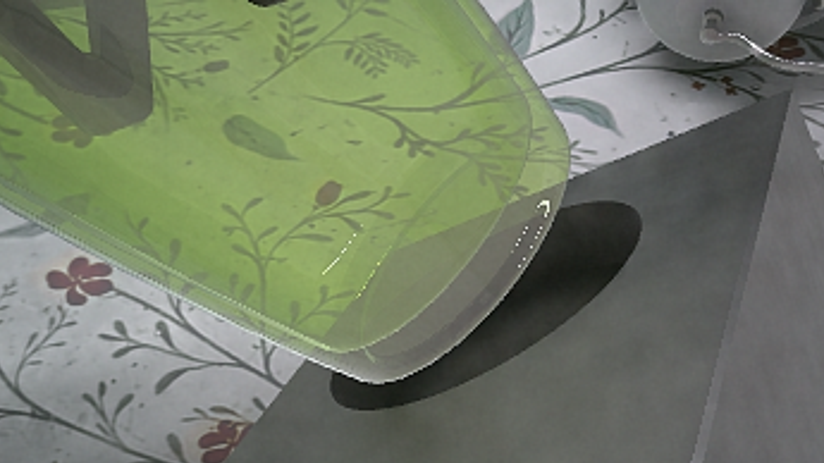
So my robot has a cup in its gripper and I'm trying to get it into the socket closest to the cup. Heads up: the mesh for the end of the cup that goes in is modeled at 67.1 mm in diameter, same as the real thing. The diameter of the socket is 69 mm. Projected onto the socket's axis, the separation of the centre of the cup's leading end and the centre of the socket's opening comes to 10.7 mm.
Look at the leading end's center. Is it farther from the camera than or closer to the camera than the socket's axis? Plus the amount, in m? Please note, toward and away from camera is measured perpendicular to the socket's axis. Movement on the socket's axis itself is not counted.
Farther, 0.0003 m
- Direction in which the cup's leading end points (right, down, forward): [0.70, 0.51, 0.51]
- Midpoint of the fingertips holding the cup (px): (184, 56)

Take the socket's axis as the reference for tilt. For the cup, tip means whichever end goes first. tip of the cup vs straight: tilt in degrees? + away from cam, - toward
+8°

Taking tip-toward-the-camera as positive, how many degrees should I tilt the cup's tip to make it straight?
8 degrees
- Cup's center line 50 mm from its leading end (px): (239, 73)
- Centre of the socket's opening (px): (480, 298)
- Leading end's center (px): (455, 251)
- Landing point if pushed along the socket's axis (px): (482, 296)

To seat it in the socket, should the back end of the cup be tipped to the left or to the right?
right

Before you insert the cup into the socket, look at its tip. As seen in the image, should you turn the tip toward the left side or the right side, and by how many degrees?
The left side, 18 degrees
